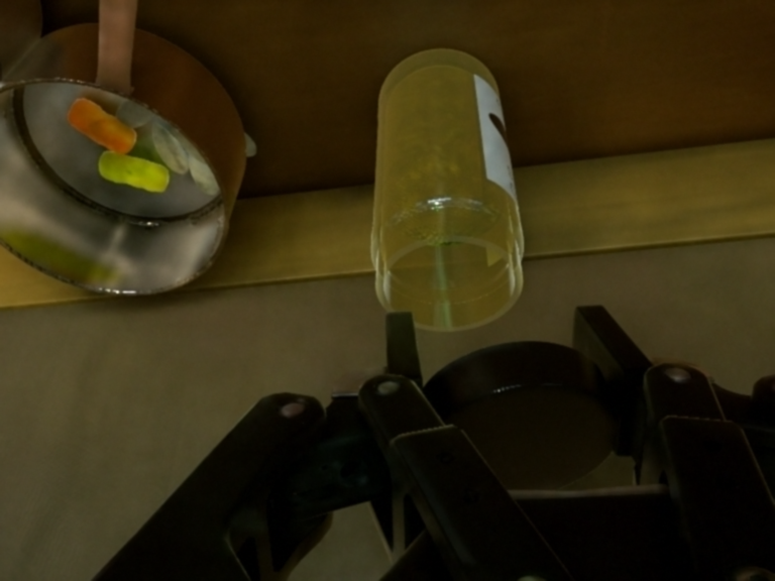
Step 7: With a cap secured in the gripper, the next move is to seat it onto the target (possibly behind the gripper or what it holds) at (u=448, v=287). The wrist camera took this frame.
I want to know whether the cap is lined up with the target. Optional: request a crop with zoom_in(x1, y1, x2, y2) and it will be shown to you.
zoom_in(340, 220, 700, 580)
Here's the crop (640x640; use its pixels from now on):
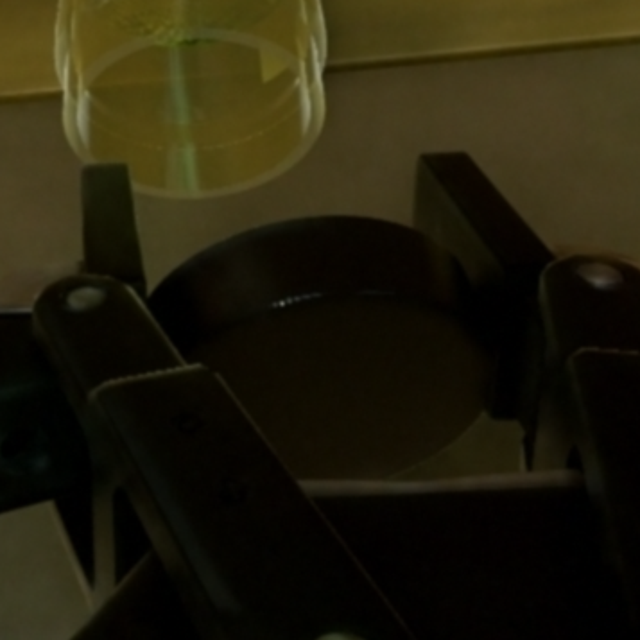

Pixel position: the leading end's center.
(300,328)

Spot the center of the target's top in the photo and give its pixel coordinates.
(193,120)

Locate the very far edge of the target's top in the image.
(203,198)

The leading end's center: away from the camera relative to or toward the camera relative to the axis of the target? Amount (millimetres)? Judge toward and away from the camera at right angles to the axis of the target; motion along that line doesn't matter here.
away, 4.4 mm

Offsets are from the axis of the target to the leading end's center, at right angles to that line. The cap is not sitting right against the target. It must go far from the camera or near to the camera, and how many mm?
Near to the camera, by 4.4 mm.

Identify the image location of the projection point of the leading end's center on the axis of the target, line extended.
(204,316)

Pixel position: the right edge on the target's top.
(326,109)

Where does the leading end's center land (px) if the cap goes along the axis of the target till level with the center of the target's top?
(277,132)

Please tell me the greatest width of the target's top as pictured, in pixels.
262 px

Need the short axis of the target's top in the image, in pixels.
170 px

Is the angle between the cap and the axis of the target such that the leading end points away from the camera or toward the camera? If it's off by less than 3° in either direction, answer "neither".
away

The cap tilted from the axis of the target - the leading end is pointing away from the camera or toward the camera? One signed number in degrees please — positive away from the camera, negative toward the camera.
6

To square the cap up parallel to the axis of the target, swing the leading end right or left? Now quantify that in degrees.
right, 6°

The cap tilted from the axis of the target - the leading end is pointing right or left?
left

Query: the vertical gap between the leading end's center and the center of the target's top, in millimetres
33.4 mm

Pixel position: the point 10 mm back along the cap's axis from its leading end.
(316,393)

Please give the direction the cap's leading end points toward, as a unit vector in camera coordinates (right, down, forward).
[-0.06, -0.68, 0.73]
